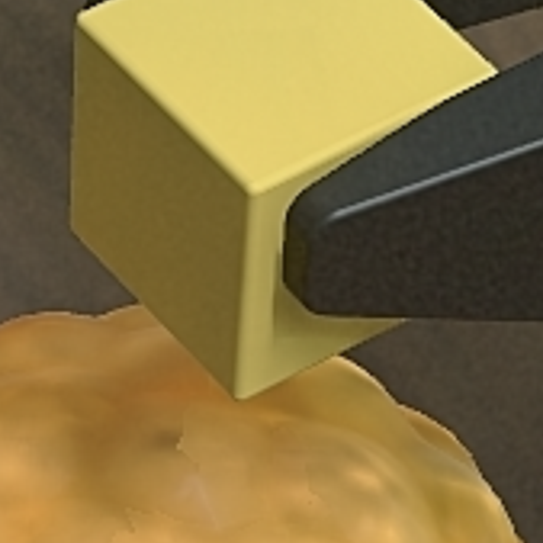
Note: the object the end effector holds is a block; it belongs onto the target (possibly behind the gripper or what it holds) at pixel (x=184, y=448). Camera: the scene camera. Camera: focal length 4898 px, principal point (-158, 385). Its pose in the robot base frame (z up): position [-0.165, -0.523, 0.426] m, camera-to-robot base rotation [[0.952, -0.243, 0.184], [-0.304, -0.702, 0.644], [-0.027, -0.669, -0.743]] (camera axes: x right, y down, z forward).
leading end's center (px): (270, 258)
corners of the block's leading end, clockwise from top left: (66, 228), (302, 118), (478, 288), (237, 407)
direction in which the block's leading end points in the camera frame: [0.01, 0.69, 0.73]
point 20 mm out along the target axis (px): (190, 290)
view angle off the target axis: 41°
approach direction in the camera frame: [0.03, 0.67, 0.74]
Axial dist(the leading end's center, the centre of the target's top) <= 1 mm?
no
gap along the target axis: 22 mm
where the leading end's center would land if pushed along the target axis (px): (261, 434)
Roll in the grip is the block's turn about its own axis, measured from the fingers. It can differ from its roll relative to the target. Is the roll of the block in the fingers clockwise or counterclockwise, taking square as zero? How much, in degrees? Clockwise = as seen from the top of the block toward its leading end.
1° counterclockwise
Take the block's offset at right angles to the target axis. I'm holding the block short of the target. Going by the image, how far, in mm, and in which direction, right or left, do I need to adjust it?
7 mm, left
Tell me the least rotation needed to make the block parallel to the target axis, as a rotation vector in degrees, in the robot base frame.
[1, -1, 0]
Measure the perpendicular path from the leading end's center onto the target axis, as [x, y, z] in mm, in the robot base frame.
[-6.9, 0.7, 0.0]
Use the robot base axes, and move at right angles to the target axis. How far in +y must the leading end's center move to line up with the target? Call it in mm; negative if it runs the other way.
1
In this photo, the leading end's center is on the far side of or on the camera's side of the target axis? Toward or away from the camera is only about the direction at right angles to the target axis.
far side
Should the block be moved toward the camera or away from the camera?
toward the camera
